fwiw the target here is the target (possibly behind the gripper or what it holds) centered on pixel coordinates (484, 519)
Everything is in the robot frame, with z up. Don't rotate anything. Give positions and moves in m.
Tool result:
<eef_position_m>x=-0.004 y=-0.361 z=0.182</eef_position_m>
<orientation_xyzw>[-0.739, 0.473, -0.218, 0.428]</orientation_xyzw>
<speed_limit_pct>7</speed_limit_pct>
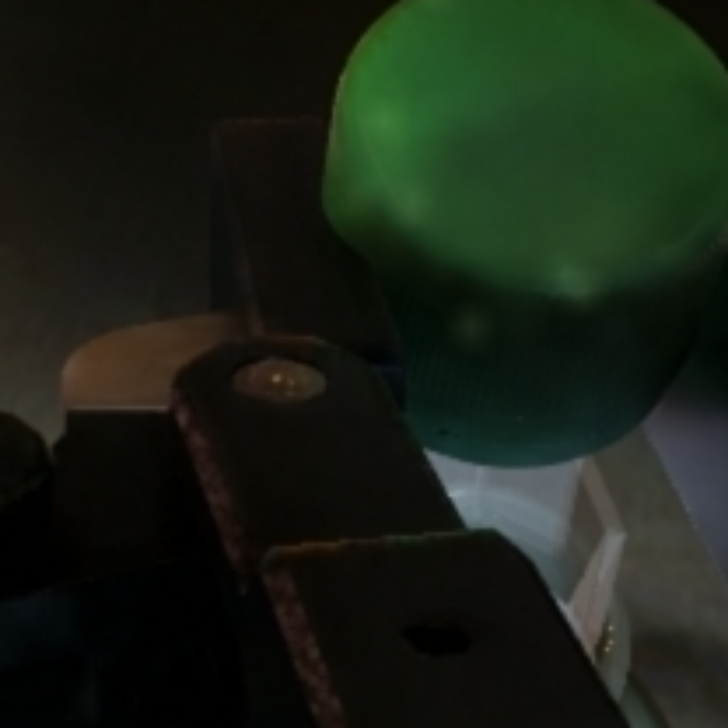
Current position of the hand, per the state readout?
x=-0.004 y=-0.361 z=0.182

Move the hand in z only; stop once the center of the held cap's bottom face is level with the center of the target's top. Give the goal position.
x=-0.004 y=-0.361 z=0.156
